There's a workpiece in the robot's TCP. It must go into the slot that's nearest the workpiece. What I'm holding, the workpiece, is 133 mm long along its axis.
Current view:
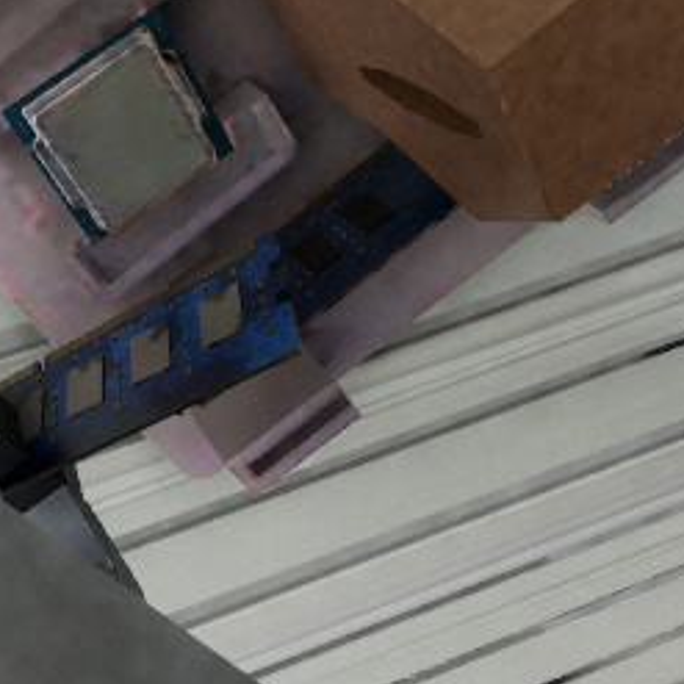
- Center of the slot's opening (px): (415, 99)
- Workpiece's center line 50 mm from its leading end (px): (57, 406)
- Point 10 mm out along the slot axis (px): (369, 136)
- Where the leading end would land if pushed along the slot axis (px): (472, 140)

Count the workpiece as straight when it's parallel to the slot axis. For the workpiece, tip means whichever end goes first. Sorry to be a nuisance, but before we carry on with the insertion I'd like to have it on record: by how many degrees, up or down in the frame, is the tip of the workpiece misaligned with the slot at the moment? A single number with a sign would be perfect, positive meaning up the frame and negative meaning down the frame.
-10°

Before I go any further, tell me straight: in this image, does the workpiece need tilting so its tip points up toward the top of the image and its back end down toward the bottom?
Yes

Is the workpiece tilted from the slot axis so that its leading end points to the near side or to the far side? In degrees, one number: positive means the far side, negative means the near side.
-20

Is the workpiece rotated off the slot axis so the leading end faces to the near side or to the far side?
Near side

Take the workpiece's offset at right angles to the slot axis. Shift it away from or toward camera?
Away

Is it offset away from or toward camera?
Toward
